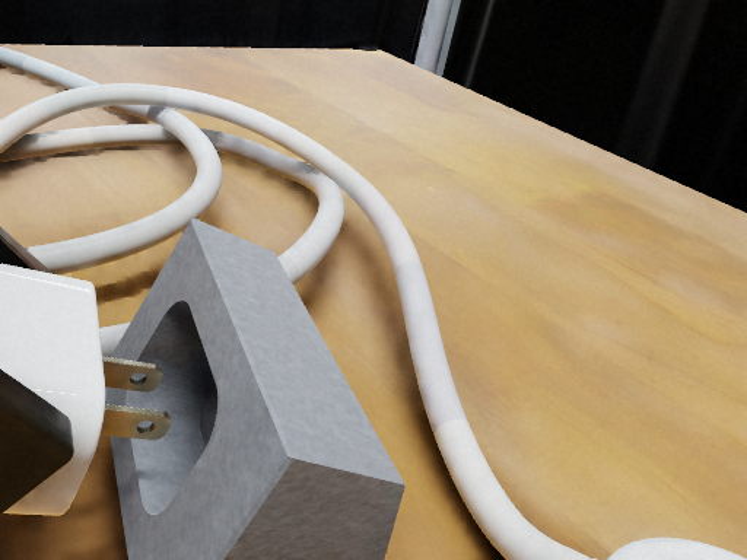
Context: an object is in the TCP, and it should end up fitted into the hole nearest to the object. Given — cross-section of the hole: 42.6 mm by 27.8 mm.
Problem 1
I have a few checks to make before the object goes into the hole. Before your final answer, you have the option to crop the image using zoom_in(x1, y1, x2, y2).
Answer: zoom_in(0, 150, 410, 560)
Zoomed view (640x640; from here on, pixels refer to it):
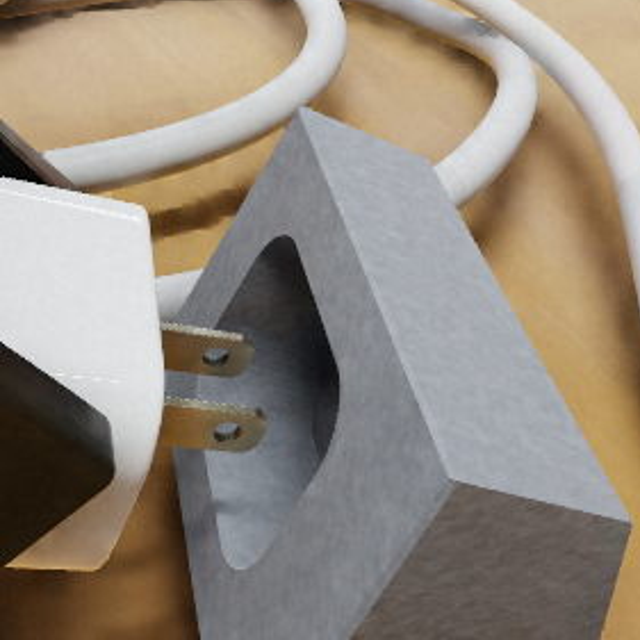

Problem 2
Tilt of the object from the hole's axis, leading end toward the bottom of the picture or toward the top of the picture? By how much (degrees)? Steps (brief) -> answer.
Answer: Leading end at (255, 394)
20 mm back along its center line: (85, 372)
If it were straight, that would be at (93, 352)
The difference has a component of 21.8 px toward the bottom of the picture
At about 9.14 px/mm, that's 21.8 / 9.14 = 2.4 mm
Its back end leans asin(2.4 / 20) = 7° that way, so its leading end points toward the top of the picture
Answer: 7° up

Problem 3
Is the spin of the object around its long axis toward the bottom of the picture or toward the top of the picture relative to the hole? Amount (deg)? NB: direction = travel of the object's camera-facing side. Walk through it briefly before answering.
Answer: Across its leading end, its midline runs from (247, 411) to (264, 376)
Matched to the hole, that would run from (247, 413) to (264, 374)
So it's rolled about 6° toward the bottom of the picture
Answer: 6° down

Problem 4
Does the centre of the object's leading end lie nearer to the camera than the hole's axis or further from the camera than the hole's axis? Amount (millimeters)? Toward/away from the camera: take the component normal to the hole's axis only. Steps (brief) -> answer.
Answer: Leading end at (255, 394), hole at (260, 389)
Gap along the axis ≈ 0.4 mm
Pushed straight in, it lands at (259, 394)
Its miss has a component of 0.5 px nearer to the camera
Scale that way ≈ 3.31 px/mm
Offset = 0.5 / 3.31 = 0.2 mm
Answer: 0.2 mm nearer

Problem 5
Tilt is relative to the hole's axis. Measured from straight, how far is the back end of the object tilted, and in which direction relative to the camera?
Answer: 4°, away from the camera

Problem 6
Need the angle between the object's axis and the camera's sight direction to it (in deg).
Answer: 71

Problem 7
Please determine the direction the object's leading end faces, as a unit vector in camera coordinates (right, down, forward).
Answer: [0.82, 0.21, 0.53]

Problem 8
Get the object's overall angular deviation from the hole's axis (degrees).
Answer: 8

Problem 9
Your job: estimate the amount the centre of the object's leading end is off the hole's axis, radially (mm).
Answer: 0.7
